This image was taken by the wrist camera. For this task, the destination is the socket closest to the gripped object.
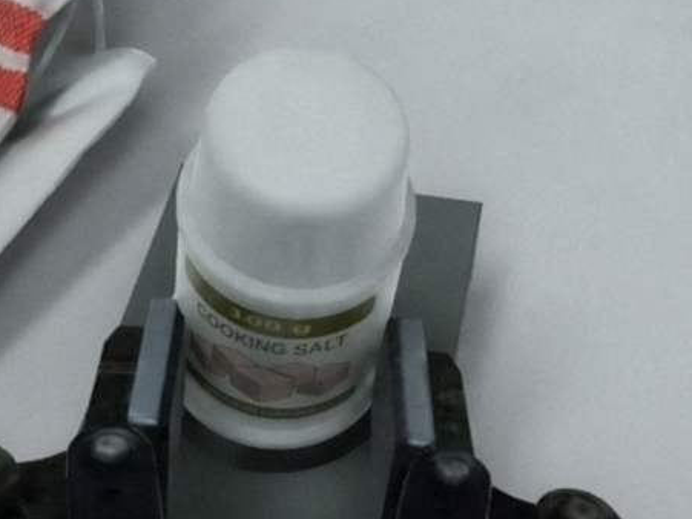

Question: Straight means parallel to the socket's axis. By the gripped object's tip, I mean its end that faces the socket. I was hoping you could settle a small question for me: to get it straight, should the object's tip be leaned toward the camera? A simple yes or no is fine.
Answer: Yes
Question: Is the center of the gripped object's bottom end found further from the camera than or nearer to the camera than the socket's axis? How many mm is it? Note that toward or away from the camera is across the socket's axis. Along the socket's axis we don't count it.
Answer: 0.4 mm nearer
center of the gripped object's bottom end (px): (276, 346)
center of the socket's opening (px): (280, 368)
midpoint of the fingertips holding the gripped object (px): (278, 351)
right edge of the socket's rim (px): (399, 356)
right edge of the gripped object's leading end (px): (387, 340)
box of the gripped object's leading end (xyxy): [162, 249, 387, 450]
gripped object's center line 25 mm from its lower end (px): (285, 281)
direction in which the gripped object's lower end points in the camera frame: [-0.07, 0.41, 0.91]
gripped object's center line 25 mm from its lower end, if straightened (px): (267, 264)
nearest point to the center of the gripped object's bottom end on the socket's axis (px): (277, 344)
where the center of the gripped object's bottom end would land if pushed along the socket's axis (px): (278, 370)
